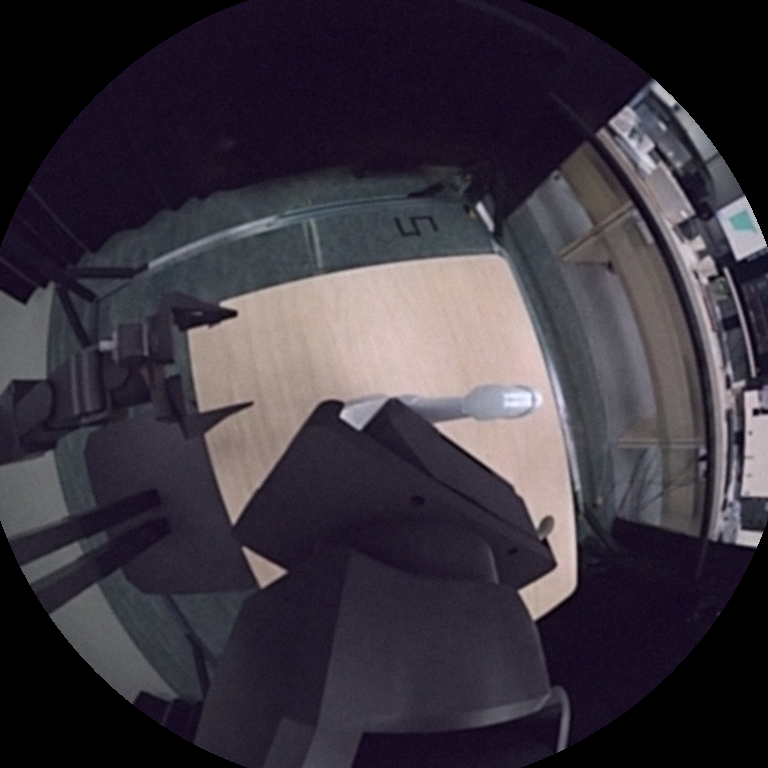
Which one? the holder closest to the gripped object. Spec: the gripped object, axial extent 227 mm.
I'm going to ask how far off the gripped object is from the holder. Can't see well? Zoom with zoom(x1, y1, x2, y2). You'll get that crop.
zoom(310, 340, 440, 470)
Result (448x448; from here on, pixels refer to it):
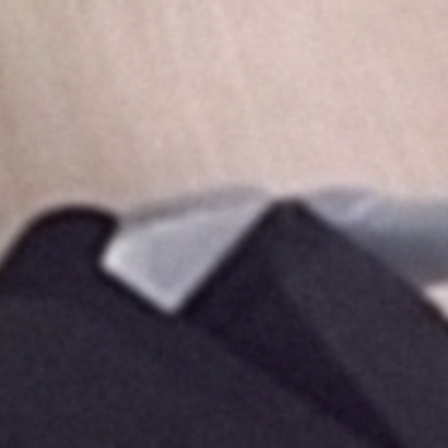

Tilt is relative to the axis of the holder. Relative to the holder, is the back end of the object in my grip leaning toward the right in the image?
Yes

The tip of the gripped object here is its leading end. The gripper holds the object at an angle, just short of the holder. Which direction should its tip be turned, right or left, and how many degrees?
Right, 6 degrees

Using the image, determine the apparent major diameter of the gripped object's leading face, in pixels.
81 px

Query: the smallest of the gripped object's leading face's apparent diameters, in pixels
78 px

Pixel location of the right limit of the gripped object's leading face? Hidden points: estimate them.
[224, 263]

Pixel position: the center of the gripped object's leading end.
[185, 263]

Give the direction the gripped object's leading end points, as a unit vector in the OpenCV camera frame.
[-0.29, 0.13, 0.95]

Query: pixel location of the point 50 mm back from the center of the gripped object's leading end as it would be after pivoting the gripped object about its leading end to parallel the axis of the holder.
[209, 259]

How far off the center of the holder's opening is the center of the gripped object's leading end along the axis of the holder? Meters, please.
Hard to tell when looking along the axis: roughly 0.0000 to 0.0190 m. A look from the side would help.

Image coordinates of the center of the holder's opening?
[192, 262]

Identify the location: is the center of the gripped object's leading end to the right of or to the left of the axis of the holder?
Left

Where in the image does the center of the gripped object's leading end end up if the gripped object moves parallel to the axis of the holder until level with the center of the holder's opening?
[184, 263]

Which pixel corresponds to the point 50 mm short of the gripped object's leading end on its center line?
[229, 259]

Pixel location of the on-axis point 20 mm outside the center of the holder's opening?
[201, 261]
